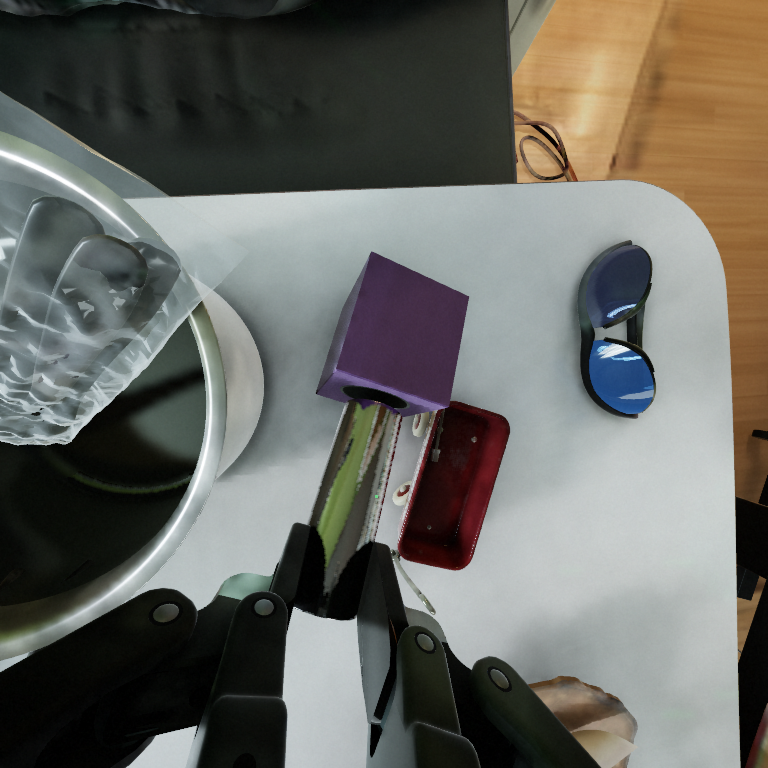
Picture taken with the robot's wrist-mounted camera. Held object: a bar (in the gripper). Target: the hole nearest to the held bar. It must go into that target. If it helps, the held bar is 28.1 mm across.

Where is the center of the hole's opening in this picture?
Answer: (374, 398)

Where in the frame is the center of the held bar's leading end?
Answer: (373, 411)

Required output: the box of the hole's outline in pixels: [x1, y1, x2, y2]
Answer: [342, 386, 407, 408]

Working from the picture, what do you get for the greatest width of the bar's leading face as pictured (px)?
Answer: 59 px

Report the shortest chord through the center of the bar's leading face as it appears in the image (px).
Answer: 21 px

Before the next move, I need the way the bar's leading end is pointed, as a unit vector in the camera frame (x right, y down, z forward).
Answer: [0.24, -0.87, 0.43]

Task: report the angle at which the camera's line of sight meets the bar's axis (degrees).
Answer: 70 deg

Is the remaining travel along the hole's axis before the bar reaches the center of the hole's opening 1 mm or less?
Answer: No

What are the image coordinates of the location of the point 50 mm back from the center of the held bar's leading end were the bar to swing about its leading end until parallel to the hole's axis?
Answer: (345, 522)

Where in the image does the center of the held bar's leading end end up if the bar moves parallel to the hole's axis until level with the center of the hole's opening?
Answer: (377, 398)

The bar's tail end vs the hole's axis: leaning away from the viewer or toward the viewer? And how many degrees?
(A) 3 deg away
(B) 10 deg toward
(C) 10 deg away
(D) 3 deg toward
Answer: B

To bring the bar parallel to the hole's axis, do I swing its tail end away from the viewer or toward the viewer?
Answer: Away

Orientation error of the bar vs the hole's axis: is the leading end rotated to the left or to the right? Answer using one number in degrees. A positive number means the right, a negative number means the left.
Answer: 1

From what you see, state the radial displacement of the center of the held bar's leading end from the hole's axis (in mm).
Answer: 1.5 mm

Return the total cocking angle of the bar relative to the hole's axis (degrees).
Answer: 10 deg
